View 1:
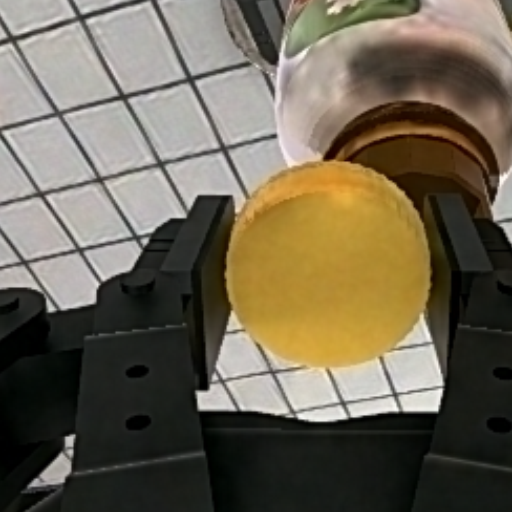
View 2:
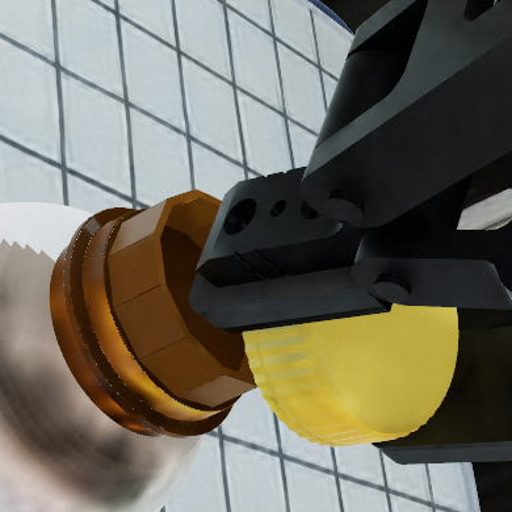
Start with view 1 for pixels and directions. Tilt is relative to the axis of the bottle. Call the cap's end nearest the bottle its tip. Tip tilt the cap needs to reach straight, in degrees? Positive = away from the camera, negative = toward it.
-17°

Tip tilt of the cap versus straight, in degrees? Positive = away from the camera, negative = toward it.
+17°

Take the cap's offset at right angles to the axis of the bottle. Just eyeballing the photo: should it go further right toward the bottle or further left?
It should go further right.

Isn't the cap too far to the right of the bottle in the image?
No
